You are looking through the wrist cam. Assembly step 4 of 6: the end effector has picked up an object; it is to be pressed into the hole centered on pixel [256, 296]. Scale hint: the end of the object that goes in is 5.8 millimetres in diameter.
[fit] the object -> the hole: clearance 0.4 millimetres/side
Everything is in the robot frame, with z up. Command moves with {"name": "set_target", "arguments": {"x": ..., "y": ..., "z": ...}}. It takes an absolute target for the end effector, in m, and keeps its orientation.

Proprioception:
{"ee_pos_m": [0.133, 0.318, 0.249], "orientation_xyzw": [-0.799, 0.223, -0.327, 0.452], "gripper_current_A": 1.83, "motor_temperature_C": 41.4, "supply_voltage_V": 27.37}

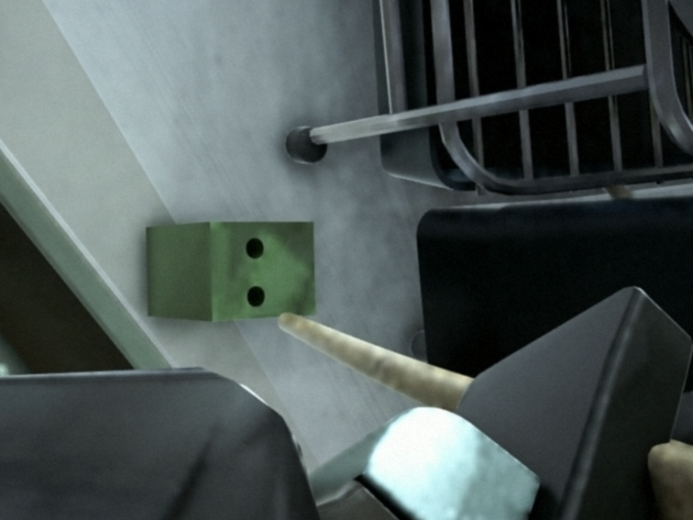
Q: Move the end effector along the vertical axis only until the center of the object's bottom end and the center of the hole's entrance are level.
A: {"name": "set_target", "arguments": {"x": 0.133, "y": 0.318, "z": 0.236}}
